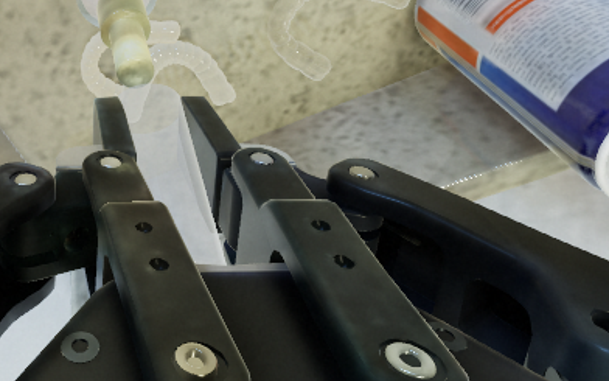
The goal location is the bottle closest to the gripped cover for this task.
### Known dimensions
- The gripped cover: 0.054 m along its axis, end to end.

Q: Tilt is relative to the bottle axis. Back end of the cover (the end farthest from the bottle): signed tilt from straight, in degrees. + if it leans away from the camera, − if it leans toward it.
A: 10°
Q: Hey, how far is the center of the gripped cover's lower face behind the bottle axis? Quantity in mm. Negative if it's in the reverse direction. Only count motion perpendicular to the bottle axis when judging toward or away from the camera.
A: 2
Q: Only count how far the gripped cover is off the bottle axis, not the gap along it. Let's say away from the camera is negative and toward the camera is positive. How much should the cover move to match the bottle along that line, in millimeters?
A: +2 mm
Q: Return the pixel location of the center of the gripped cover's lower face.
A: [146, 109]
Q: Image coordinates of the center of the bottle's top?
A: [136, 74]
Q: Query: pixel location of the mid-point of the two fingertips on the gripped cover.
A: [147, 128]
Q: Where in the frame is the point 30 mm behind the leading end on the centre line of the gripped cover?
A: [164, 193]
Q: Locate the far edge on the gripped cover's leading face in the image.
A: [151, 133]
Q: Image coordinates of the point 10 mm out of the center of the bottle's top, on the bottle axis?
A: [140, 92]
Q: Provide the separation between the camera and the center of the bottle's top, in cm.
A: 18.5 cm
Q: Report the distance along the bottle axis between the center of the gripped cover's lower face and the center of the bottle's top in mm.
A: 16 mm
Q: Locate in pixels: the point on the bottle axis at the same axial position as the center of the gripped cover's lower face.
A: [142, 103]
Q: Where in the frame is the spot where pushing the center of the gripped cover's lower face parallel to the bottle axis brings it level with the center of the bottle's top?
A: [138, 80]
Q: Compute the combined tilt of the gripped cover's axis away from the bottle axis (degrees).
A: 10°
